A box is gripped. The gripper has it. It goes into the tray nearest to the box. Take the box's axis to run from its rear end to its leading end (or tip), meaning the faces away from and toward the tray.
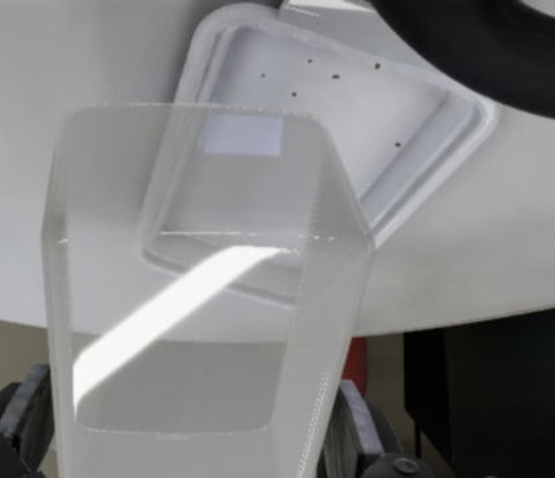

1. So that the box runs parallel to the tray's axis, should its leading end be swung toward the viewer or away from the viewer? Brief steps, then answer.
If it were straight, the box would be seen about 61° from end-on
It's seen about 37° from end-on
Its rear end leans 61 - 37 = 24° toward the viewer, so its leading end points away from the viewer
Answer: toward

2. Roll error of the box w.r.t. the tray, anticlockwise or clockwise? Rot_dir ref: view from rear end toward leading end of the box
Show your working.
Across its leading end, its midline runs from (64, 295) to (299, 301)
Matched to the tray, that would run from (66, 275) to (293, 319)
So it's rolled about 12° anticlockwise
Answer: anticlockwise

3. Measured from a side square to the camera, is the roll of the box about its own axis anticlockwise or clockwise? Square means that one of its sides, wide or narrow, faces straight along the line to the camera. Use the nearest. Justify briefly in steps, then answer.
Across its leading end, its midline runs from (64, 295) to (299, 301)
Square to the camera, that would run from (66, 307) to (301, 289)
So it's rolled about 7° clockwise
Answer: clockwise

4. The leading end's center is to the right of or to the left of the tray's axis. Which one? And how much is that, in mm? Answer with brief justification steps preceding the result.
Leading end at (183, 298), tray at (273, 203)
Gap along the axis ≈ 48.6 mm
Pushed straight in, it lands at (206, 197)
Its miss has a component of 67.7 px to the left
Scale that way ≈ 2.45 px/mm
Offset = 67.7 / 2.45 = 27.6 mm
Answer: left, 27.6 mm

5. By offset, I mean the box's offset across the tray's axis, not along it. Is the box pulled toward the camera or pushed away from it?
pushed
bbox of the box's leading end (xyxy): [53, 95, 339, 437]
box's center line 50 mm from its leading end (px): (190, 401)
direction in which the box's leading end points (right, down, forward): [-0.03, -0.52, 0.86]
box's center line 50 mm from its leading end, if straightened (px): (153, 432)
